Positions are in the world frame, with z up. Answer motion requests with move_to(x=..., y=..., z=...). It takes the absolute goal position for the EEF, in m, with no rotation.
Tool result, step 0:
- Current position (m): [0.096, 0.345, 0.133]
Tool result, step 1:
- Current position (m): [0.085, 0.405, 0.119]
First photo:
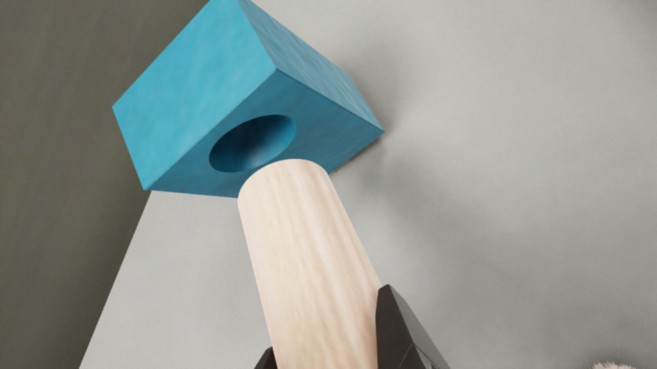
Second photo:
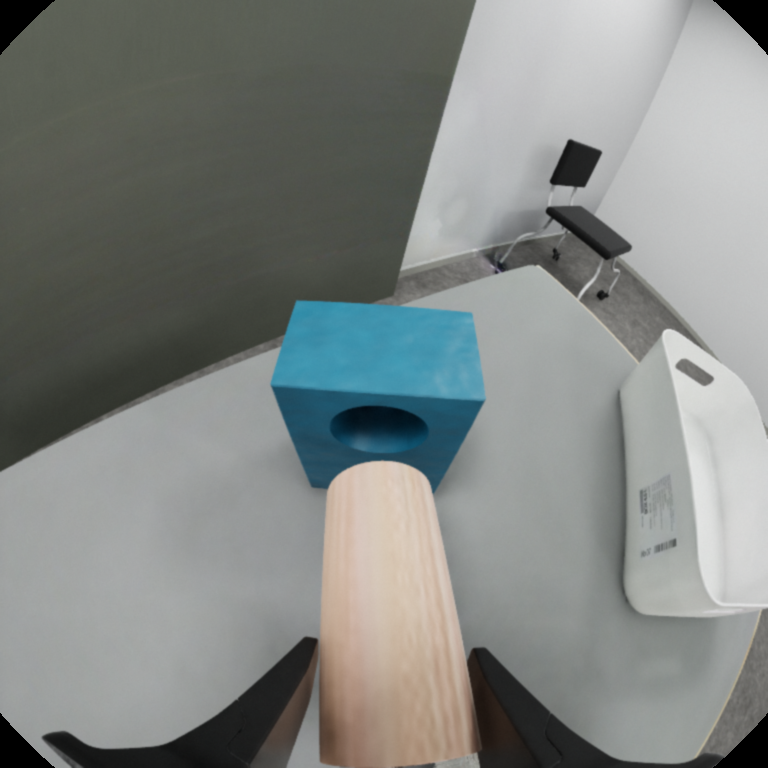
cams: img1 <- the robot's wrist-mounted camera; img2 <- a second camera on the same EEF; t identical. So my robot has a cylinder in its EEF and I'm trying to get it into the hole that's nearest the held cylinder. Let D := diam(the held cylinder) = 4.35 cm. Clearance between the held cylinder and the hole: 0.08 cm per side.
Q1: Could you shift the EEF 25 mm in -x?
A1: move_to(x=0.060, y=0.405, z=0.119)
